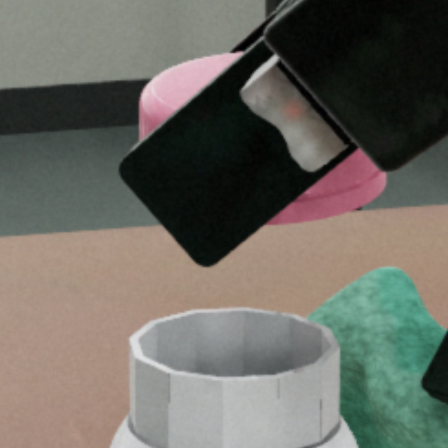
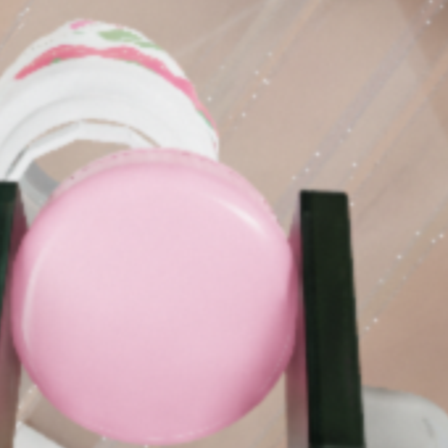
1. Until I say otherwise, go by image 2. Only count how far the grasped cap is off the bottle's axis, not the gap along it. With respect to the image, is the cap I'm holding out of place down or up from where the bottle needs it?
down
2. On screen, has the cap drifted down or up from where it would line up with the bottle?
Down
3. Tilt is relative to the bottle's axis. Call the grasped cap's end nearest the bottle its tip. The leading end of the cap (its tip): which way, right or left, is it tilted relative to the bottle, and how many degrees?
Right, 4°
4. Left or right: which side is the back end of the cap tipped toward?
Left
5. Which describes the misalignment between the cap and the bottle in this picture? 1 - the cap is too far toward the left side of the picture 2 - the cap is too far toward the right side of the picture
2
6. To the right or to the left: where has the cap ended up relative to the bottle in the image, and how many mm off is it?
To the right, 9 mm
